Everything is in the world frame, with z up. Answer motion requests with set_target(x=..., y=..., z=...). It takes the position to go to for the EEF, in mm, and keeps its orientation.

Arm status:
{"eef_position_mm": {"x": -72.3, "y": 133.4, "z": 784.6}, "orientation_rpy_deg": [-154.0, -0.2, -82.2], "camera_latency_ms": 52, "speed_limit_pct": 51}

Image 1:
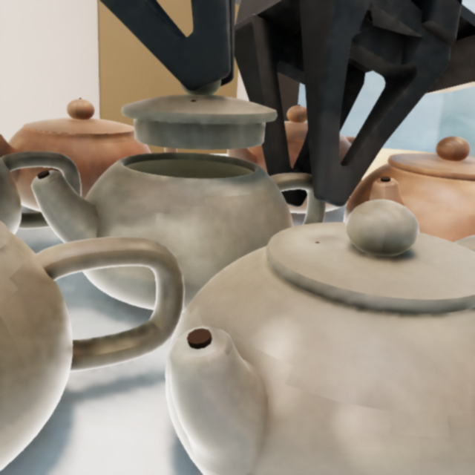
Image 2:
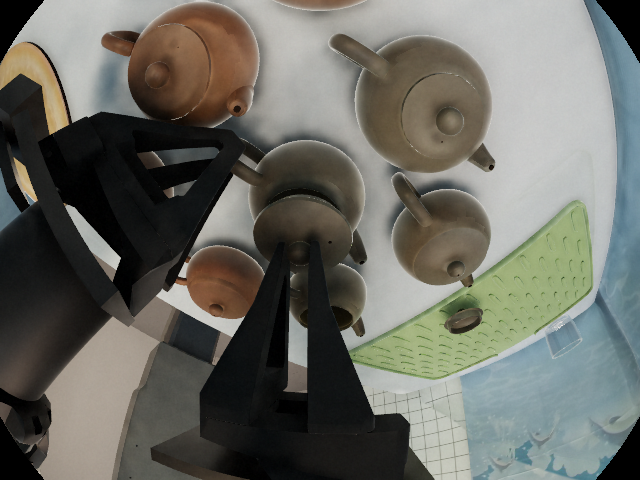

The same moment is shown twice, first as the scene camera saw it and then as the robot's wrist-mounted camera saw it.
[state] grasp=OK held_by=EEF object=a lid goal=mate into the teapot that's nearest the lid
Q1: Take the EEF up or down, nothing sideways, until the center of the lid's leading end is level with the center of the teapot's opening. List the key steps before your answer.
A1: Now at {"x": -72.3, "y": 133.4, "z": 784.6}
Move by {"x": 0.0, "y": 0.0, "z": -8.9}
x: -72.3 + 0.0 = -72.3
y: 133.4 + 0.0 = 133.4
z: 784.6 - 8.9 = 775.7
=> set_target(x=-72.3, y=133.4, z=775.7)
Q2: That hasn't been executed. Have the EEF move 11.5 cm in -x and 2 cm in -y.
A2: set_target(x=-187.3, y=113.4, z=784.6)
